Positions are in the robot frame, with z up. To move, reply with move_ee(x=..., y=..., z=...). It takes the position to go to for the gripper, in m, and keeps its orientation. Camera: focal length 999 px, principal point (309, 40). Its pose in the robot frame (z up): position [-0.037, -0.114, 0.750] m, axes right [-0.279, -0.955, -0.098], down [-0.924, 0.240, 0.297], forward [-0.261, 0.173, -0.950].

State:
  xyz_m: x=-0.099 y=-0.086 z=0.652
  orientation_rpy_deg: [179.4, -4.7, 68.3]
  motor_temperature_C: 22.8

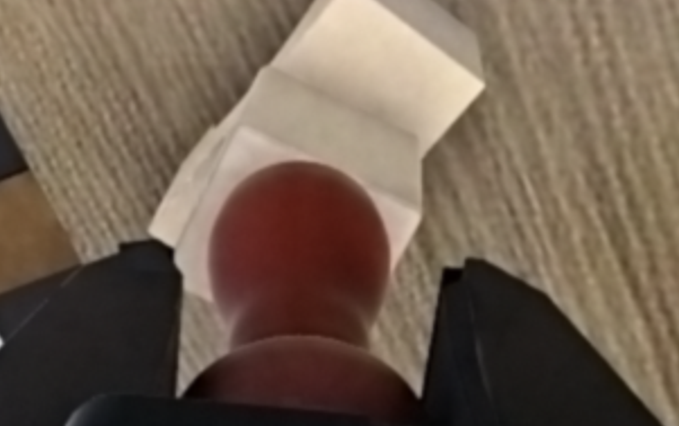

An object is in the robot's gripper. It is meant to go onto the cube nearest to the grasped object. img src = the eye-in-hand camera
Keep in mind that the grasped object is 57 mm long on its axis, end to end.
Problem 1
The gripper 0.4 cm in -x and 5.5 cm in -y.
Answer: move_ee(x=-0.103, y=-0.141, z=0.652)
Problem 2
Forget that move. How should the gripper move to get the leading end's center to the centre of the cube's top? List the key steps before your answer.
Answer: Now at x=-0.099 y=-0.086 z=0.652
Move by x=-0.004 y=0.003 z=-0.003
x: -0.099 - 0.004 = -0.103
y: -0.086 + 0.003 = -0.083
z: 0.652 - 0.003 = 0.649
Answer: move_ee(x=-0.103, y=-0.083, z=0.649)
